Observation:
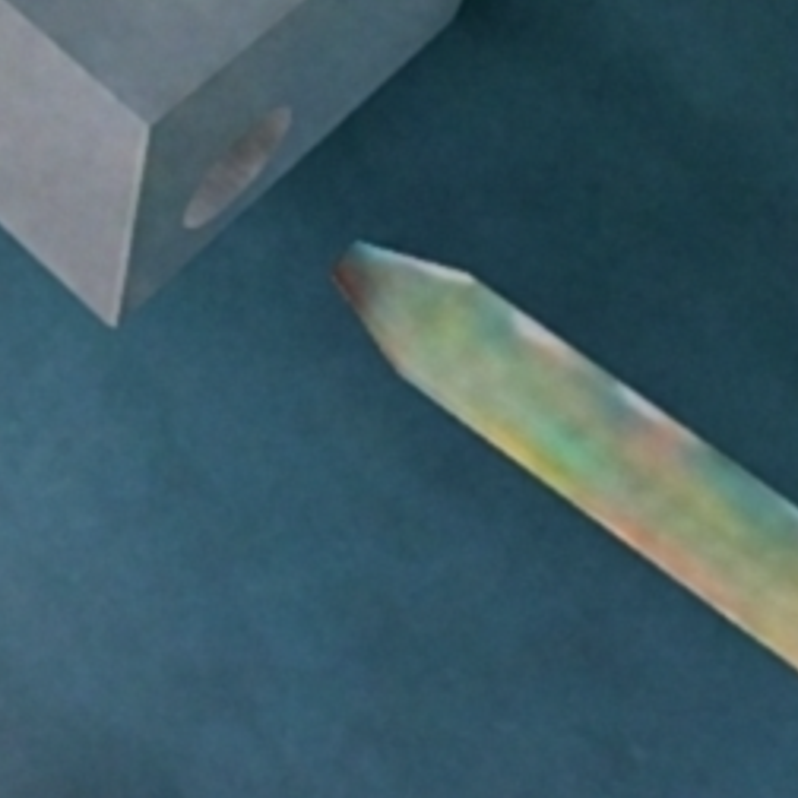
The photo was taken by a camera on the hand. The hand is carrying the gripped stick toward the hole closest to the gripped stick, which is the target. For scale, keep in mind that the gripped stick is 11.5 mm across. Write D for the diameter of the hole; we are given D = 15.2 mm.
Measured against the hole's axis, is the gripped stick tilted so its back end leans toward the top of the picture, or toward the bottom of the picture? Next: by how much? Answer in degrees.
up, 5 deg

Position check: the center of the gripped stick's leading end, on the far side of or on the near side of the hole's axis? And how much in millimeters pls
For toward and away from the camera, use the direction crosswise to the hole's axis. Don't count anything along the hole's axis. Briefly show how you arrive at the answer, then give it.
Leading end at [343, 258], hole at [238, 167]
Gap along the axis ≈ 12.8 mm
Pushed straight in, it lands at [247, 174]
Its miss has a component of 11.1 px to the far side
Scale that way ≈ 2.48 px/mm
Offset = 11.1 / 2.48 = 4.5 mm
Final answer: far side, 4.5 mm

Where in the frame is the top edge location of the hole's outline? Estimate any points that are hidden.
[290, 108]

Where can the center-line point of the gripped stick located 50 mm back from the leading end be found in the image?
[791, 583]

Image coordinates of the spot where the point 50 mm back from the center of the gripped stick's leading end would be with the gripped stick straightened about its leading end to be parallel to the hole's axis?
[762, 622]

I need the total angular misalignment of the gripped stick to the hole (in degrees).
5 deg

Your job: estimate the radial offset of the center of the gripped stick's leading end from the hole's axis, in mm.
4.5 mm
